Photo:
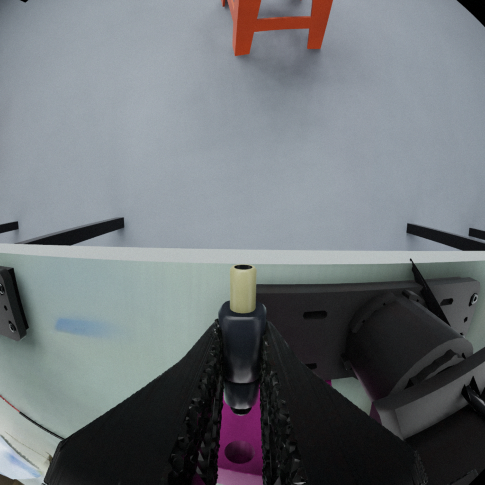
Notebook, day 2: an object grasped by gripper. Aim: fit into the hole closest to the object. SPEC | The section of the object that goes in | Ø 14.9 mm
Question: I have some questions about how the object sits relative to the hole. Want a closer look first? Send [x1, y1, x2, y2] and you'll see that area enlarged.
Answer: [130, 295, 320, 485]
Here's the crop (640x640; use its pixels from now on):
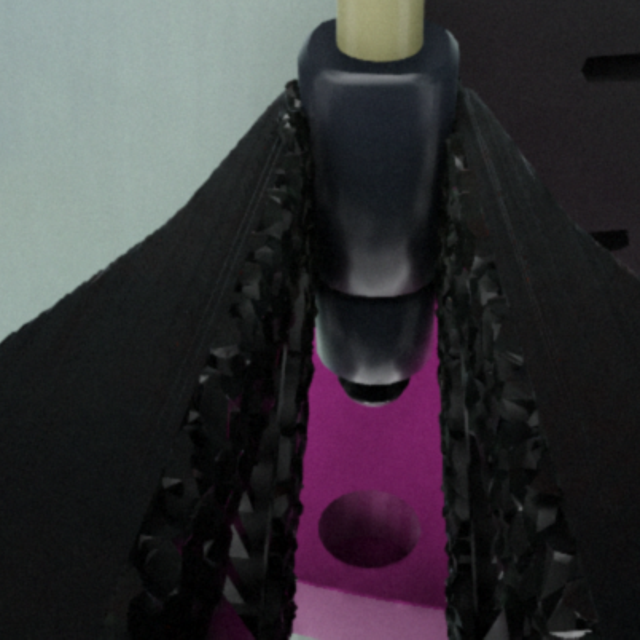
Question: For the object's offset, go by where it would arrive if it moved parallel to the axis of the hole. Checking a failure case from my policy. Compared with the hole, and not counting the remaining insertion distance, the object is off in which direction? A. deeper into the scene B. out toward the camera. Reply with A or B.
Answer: A
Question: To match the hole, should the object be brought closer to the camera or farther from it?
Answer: Closer
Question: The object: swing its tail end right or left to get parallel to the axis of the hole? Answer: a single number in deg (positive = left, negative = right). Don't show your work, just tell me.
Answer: -1
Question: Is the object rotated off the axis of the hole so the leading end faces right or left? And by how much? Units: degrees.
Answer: right, 1 deg
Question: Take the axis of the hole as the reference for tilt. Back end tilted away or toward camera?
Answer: away
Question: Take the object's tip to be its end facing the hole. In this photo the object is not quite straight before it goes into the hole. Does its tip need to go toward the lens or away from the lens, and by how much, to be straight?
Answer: Away from the lens, 2°
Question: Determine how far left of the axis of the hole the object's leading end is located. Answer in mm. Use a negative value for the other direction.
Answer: +0.2
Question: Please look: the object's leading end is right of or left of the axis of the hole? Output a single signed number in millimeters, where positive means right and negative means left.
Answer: -0.2
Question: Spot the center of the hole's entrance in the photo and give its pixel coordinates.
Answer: (369, 528)
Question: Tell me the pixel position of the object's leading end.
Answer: (373, 386)
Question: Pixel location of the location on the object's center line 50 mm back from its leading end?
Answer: (378, 65)
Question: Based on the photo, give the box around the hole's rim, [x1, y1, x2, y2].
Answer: [318, 489, 421, 568]
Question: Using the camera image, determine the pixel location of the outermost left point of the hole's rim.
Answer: (317, 525)
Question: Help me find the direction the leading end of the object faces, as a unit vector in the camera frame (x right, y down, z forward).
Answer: [-0.01, 0.99, 0.17]
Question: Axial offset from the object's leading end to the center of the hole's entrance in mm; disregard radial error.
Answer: 35.0 mm
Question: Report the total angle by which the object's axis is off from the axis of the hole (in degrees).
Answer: 2 deg
